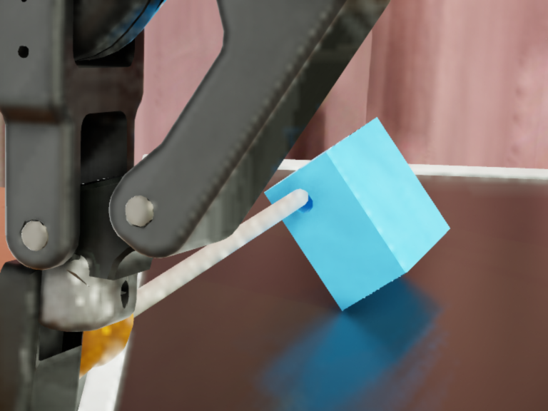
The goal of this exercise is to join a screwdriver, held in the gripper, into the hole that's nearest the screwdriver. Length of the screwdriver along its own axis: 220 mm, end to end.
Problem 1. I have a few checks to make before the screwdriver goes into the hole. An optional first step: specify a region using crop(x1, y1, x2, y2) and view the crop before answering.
crop(250, 130, 350, 230)
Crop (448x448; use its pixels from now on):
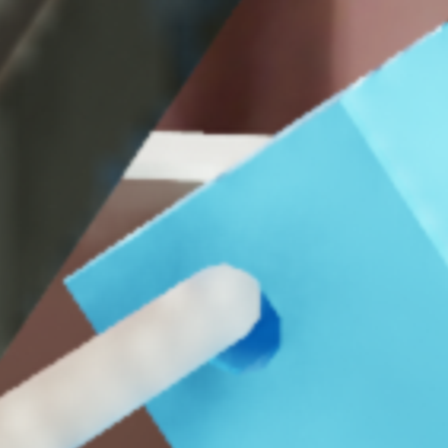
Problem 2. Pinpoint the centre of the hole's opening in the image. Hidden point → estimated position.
(237, 329)
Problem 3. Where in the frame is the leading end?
(258, 280)
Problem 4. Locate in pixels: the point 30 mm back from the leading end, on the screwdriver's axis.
(81, 395)
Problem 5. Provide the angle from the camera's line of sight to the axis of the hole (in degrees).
25°
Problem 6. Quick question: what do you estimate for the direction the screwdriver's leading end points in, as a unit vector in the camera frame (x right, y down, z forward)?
[0.36, -0.23, 0.90]
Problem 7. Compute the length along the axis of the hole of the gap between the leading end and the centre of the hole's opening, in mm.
0.1 mm
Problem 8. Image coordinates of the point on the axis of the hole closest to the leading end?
(236, 329)
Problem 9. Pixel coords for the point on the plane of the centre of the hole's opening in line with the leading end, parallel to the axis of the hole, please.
(259, 279)
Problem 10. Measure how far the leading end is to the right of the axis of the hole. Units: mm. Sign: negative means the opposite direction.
1.4
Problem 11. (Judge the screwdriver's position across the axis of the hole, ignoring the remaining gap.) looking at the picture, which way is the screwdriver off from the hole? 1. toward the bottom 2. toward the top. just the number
2
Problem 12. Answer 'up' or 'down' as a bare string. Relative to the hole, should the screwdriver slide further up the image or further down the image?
down
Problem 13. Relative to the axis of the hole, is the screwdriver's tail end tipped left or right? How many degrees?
left, 1°
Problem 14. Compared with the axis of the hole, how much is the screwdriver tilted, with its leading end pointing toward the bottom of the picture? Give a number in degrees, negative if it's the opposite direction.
1
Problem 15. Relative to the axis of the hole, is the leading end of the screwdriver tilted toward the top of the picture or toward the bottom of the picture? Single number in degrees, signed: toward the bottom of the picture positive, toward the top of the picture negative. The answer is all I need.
1
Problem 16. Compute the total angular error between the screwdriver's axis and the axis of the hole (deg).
1°
